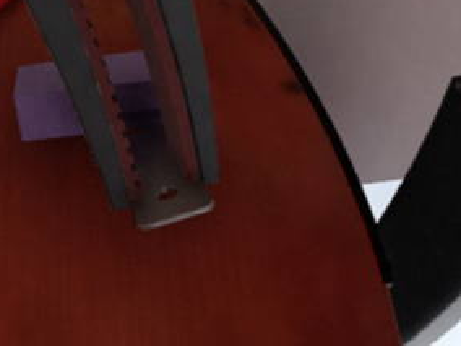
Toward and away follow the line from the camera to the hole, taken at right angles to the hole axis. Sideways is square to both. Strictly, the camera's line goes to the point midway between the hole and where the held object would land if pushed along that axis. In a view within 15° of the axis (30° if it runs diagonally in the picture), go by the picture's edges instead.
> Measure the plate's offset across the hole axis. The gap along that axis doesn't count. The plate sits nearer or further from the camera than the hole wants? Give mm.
Further, 5.1 mm.
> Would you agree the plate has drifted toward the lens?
No
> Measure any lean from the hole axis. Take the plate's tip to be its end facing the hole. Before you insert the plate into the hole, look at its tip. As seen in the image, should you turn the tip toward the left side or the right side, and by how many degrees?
The right side, 3 degrees
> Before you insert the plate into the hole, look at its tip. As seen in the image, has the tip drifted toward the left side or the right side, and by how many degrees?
The left side, 3 degrees
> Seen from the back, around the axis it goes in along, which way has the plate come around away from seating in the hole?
Counterclockwise
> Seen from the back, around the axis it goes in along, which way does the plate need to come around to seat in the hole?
Clockwise
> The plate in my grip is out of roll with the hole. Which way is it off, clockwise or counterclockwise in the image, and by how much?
Counterclockwise, by 12°.
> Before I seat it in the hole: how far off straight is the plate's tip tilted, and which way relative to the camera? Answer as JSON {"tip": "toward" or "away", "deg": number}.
{"tip": "away", "deg": 4}
